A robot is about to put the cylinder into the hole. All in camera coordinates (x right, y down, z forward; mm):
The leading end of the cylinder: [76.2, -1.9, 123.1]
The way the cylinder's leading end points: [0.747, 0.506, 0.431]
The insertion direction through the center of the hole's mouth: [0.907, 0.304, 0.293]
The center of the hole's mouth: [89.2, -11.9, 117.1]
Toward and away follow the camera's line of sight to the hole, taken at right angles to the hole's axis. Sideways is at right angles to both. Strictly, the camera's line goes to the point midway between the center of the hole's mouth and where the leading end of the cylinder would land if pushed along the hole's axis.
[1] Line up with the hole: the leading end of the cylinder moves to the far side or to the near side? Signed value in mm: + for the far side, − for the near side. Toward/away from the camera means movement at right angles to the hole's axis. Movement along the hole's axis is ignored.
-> -3.3
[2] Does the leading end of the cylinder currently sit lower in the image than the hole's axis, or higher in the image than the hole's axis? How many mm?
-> lower, 15.7 mm
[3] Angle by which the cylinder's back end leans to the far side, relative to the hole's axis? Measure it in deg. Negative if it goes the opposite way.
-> -4
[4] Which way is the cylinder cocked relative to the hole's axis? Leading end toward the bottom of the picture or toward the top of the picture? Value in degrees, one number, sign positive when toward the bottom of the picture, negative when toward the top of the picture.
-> 16
